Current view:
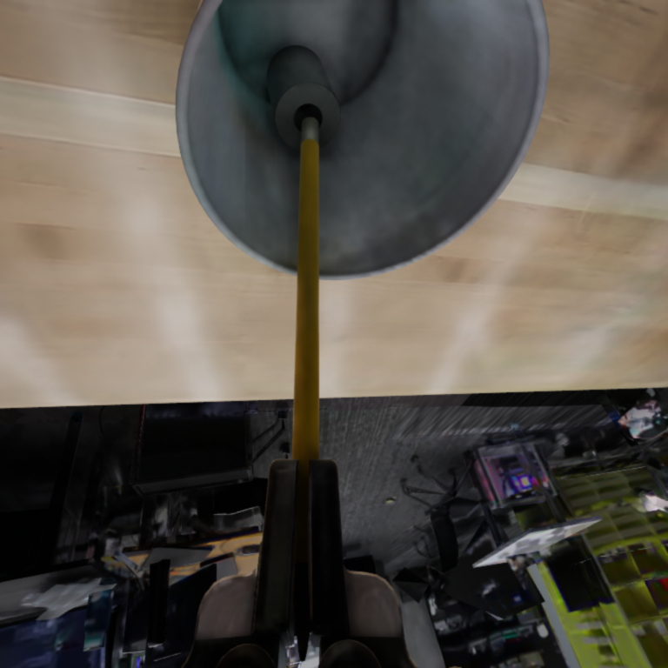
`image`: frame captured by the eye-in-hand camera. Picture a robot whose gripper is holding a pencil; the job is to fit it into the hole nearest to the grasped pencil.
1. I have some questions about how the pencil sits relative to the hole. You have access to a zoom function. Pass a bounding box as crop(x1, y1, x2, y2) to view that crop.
crop(250, 70, 350, 170)
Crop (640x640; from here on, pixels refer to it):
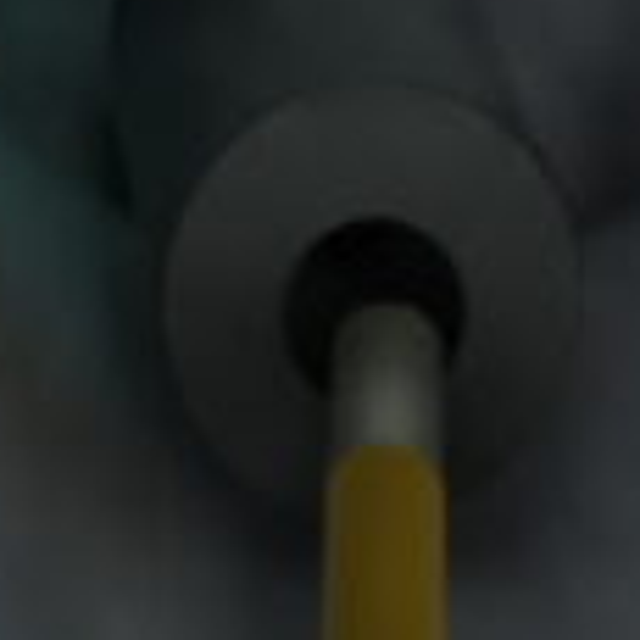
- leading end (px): (387, 334)
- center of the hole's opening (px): (374, 316)
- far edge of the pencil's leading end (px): (401, 375)
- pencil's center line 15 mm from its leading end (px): (385, 494)
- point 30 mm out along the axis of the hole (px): (445, 549)
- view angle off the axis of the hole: 24.9 degrees
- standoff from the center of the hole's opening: 3.6 mm
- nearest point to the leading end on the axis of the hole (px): (382, 342)
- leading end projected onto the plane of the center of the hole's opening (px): (379, 308)

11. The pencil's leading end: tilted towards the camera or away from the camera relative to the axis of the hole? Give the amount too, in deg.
towards, 9.1 degrees

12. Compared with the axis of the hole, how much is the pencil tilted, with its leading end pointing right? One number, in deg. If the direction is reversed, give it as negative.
11.6

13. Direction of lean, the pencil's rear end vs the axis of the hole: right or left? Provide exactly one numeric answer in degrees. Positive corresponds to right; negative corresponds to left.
-11.6
